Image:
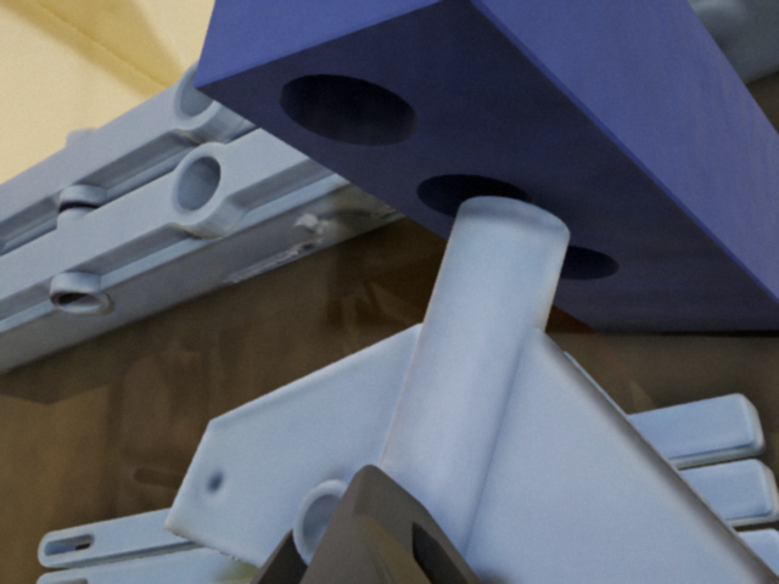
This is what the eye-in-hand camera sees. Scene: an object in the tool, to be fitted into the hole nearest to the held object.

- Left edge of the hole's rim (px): (416, 192)
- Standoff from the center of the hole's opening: 3.3 mm
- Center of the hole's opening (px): (475, 200)
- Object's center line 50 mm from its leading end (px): (444, 462)
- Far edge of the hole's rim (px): (473, 221)
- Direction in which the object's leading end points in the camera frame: [0.30, -0.92, 0.25]
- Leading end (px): (514, 221)
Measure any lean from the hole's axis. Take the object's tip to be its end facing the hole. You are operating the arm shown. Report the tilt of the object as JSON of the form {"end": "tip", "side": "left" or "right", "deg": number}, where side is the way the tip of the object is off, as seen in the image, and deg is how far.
{"end": "tip", "side": "right", "deg": 7}
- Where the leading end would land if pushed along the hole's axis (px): (516, 206)
